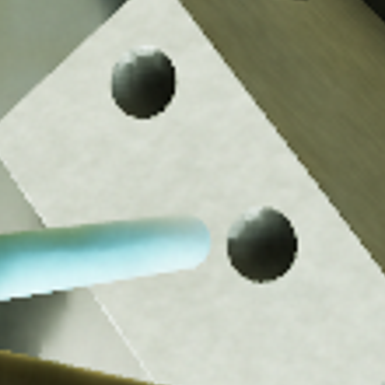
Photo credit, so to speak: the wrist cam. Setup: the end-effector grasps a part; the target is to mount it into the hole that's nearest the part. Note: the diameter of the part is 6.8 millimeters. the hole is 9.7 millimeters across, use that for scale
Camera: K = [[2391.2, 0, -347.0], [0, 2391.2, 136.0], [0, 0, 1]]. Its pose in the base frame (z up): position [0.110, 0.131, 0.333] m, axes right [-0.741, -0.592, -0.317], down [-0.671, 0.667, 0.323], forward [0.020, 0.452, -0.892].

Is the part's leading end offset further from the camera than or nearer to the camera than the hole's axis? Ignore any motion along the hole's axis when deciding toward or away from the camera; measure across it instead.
further

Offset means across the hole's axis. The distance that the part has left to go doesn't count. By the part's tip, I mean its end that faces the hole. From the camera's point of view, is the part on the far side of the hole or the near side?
The far side

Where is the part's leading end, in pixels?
(187, 240)

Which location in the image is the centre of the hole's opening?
(261, 244)

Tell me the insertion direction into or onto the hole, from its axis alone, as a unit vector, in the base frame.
[-0.48, 0.00, -0.88]

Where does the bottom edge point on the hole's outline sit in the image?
(261, 283)

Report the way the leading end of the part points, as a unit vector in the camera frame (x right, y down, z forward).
[0.58, -0.02, 0.81]

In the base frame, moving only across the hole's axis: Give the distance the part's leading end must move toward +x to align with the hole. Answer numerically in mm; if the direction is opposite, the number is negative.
-1.5

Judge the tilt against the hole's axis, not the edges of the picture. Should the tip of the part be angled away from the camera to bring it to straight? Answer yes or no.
no

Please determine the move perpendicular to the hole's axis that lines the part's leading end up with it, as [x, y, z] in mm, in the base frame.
[-1.5, -1.4, 0.8]

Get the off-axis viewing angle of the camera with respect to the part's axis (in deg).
23 deg

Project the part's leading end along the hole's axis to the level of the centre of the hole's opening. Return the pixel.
(245, 241)

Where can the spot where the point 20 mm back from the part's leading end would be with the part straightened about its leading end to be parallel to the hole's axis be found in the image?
(107, 238)

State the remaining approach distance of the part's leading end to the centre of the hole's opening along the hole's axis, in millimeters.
15.8 mm

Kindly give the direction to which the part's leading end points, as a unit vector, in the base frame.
[-0.40, 0.01, -0.92]

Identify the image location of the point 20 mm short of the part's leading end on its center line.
(117, 250)

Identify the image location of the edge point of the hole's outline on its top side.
(261, 206)

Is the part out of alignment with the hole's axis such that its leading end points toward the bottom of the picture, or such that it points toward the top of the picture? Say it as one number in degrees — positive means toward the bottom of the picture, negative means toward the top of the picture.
-4

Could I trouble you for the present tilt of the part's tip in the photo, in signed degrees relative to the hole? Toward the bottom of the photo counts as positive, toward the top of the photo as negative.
-4°

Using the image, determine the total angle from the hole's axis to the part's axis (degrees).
5 deg
